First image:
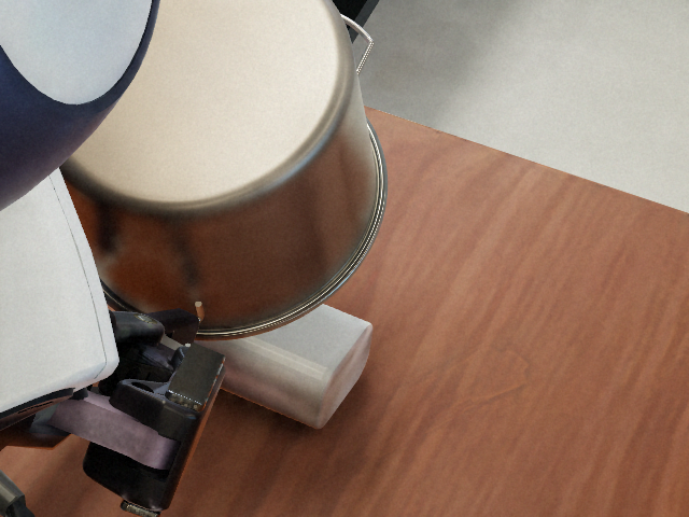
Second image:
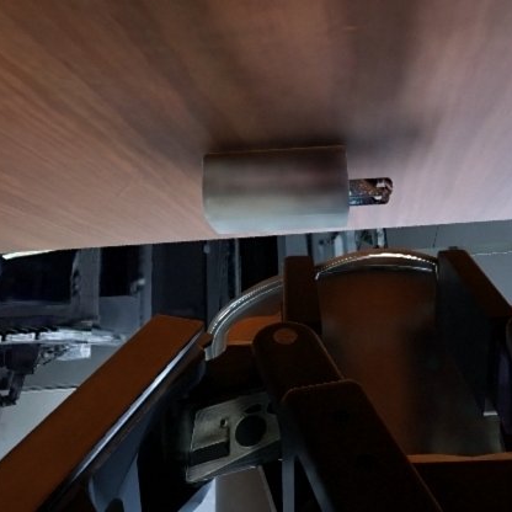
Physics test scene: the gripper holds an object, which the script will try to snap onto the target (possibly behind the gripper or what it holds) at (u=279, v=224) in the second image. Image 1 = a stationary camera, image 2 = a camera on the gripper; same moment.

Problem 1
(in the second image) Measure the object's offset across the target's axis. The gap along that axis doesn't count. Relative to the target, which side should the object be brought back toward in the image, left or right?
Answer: Left

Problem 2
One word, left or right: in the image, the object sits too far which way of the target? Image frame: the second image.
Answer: right

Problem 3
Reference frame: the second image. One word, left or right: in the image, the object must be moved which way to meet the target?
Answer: left

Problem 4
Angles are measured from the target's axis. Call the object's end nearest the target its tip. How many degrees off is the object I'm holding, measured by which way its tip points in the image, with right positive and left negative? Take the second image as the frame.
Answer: -2°

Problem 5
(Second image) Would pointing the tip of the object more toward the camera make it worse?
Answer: No

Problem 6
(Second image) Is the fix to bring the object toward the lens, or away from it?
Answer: Away from the lens, 1.0 mm.
